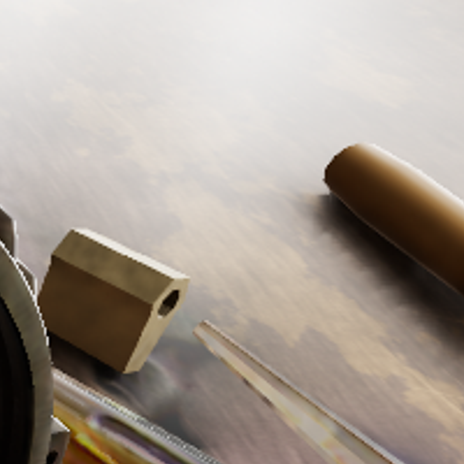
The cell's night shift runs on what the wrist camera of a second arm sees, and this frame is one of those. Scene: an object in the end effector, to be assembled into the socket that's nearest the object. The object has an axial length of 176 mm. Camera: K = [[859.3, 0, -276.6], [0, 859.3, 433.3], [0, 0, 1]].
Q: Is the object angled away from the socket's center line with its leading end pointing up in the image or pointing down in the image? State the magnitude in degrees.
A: 11 degrees up
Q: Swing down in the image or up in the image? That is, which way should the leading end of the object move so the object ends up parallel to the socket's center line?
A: down
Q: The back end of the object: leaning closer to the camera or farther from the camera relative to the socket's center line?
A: closer
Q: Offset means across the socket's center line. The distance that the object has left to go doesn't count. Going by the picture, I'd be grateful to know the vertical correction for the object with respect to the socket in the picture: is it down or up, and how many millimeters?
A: Up, 2 mm
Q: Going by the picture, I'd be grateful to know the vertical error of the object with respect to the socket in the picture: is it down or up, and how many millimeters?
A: Down, 2 mm
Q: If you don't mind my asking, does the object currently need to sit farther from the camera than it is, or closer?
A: farther
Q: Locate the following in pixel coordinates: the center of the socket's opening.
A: [168, 304]
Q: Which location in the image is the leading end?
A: [200, 327]
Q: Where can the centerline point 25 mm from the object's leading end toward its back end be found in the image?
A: [257, 375]
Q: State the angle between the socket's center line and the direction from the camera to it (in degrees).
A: 68
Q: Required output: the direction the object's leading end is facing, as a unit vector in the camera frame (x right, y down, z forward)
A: [-0.36, -0.68, 0.64]
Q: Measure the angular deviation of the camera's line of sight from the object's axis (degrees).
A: 63
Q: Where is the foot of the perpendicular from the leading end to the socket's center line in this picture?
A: [213, 326]
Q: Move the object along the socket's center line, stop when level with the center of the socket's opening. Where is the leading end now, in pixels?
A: [155, 304]
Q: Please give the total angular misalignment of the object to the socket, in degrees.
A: 14
